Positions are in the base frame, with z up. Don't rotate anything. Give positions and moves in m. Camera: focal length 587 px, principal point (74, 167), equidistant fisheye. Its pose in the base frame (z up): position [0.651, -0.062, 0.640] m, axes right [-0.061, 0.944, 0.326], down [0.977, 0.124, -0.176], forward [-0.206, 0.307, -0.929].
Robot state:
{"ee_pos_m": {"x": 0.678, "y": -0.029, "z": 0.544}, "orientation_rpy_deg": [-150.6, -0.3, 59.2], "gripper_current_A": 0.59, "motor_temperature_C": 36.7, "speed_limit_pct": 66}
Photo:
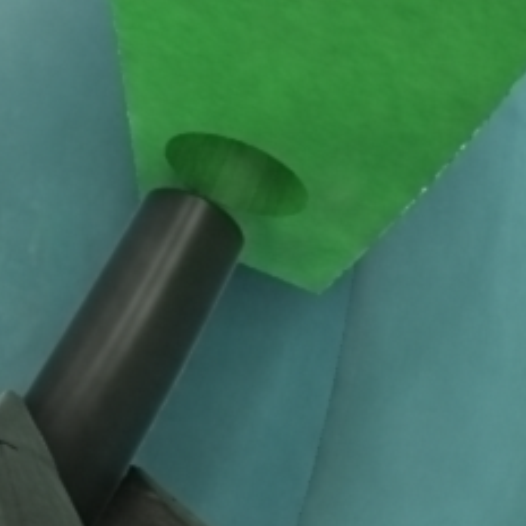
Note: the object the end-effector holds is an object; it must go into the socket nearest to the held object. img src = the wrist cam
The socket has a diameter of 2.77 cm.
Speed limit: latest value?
66%

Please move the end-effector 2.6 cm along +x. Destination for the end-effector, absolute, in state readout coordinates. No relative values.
{"x": 0.704, "y": -0.029, "z": 0.544}

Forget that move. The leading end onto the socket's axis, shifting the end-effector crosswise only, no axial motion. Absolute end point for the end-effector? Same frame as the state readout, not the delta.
{"x": 0.677, "y": -0.031, "z": 0.557}
